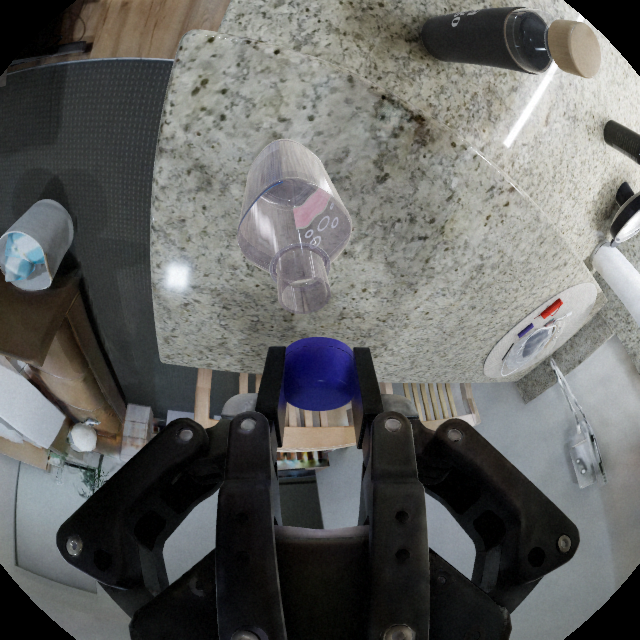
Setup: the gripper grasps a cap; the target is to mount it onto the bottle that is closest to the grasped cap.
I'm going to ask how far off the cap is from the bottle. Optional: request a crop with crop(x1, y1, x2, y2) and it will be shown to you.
crop(220, 260, 400, 440)
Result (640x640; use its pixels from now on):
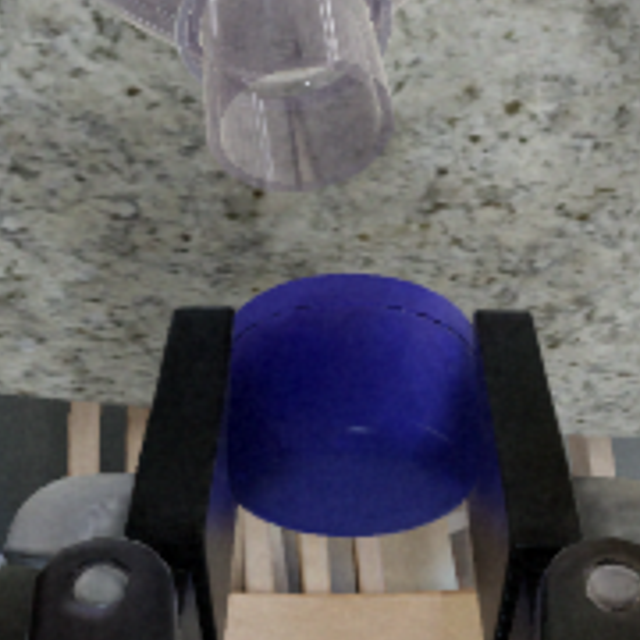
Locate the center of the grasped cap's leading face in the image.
[349, 346]
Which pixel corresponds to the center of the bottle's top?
[301, 128]
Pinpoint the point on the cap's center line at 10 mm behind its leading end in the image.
[349, 419]
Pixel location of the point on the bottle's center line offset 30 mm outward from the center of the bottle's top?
[331, 314]
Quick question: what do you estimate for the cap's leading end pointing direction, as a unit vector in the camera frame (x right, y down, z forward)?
[0.00, -0.76, 0.65]
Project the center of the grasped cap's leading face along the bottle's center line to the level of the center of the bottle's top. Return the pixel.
[318, 164]
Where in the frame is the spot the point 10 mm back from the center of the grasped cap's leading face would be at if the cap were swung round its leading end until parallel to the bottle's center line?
[362, 419]
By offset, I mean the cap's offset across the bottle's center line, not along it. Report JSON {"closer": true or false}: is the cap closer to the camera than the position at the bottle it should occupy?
{"closer": false}
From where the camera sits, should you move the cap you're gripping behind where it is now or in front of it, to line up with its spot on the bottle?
In front
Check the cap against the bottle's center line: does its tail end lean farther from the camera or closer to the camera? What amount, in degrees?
1.1° closer
